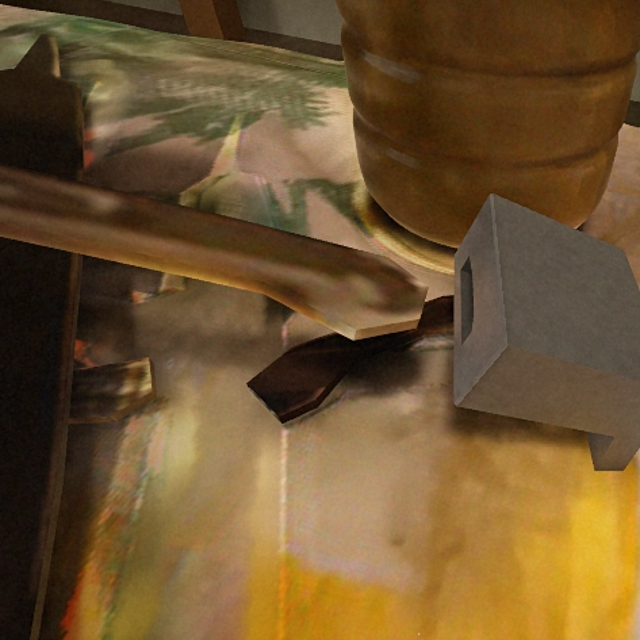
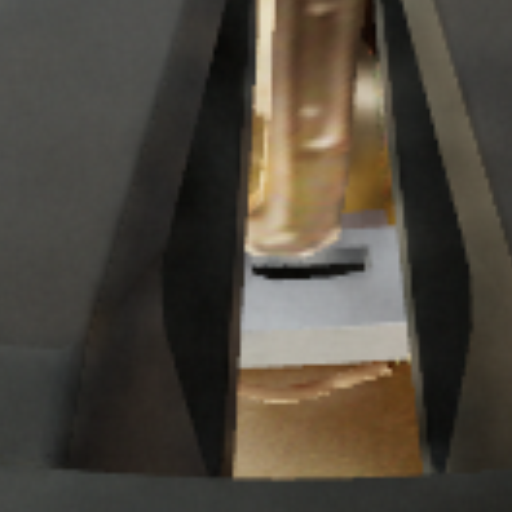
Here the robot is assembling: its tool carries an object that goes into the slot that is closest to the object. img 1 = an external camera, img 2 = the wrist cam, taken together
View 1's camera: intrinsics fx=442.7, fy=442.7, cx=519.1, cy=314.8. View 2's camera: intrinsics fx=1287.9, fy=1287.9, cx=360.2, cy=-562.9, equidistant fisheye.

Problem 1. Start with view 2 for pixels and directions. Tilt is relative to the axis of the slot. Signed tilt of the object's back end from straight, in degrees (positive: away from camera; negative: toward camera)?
+5°
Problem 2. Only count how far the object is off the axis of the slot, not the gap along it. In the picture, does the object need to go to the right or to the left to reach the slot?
It needs to go to the right.
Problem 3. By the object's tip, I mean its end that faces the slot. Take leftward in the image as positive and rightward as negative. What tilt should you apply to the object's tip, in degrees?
2°
